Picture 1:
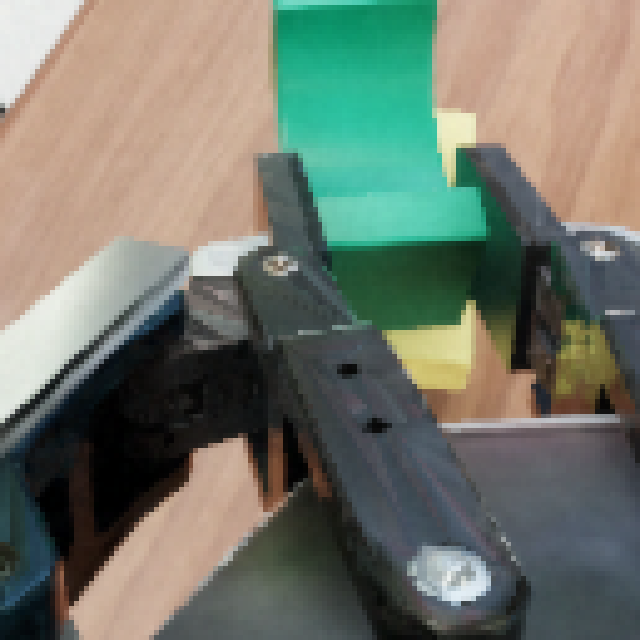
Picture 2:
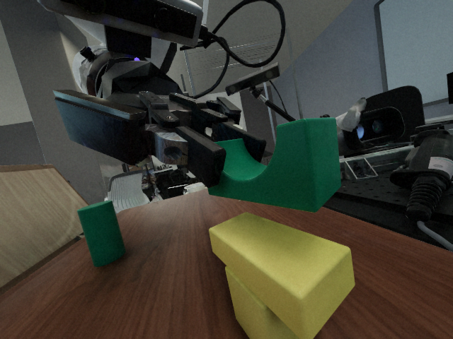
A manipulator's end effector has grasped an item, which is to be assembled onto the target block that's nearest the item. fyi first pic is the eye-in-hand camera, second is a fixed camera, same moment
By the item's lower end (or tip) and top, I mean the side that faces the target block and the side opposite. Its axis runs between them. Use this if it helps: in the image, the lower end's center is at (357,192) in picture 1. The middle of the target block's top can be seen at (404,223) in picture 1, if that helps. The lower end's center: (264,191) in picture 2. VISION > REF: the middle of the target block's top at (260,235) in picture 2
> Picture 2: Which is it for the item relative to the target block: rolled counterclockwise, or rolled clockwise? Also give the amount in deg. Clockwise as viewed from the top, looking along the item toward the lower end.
counterclockwise, 10 degrees
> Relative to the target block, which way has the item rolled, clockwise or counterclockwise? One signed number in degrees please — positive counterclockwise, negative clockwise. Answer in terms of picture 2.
10
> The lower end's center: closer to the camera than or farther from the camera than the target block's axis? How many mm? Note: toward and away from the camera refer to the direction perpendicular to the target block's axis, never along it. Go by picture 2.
farther, 10 mm
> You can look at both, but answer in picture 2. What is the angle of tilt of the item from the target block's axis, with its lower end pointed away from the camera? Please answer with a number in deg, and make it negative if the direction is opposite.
2
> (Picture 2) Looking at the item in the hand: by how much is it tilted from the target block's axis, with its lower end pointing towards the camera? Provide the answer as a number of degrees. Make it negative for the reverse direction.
-2
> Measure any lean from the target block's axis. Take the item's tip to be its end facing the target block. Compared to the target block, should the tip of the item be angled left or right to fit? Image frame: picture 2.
Right.
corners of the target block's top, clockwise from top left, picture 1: (341,101), (477,111), (477,365), (322,350)
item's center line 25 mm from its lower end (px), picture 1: (369,109)
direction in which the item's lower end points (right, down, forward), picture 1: [0.05, 0.52, 0.86]
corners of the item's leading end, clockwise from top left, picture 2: (208,195), (241,182), (342,187), (316,214)
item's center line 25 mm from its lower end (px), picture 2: (256,143)
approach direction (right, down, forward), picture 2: [0.21, 0.97, 0.09]
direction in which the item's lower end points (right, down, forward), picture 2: [0.18, 0.97, 0.13]
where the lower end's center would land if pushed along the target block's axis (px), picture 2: (270,223)
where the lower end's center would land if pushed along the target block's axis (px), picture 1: (350,237)
